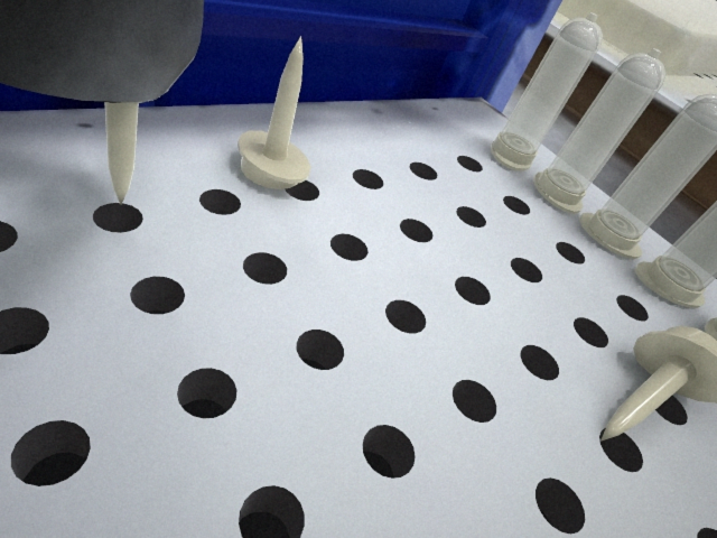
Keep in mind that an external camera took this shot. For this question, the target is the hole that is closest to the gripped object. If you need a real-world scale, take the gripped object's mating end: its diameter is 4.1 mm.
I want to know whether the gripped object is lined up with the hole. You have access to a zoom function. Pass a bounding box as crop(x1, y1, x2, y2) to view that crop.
crop(20, 80, 230, 290)
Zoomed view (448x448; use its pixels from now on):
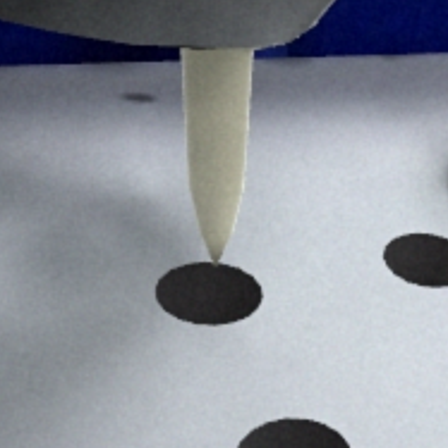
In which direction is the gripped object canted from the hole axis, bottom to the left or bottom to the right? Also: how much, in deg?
left, 1°
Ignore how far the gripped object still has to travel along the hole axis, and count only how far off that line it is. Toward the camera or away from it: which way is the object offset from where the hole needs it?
Away
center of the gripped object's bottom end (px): [215, 268]
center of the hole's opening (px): [210, 292]
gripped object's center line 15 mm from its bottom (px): [216, 149]
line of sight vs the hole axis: 49°
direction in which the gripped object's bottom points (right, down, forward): [-0.32, 0.68, 0.66]
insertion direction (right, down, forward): [-0.30, 0.69, 0.65]
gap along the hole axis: 1.7 mm
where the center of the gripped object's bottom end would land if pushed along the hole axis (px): [215, 280]
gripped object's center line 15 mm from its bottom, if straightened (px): [213, 147]
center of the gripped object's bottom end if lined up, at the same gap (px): [209, 280]
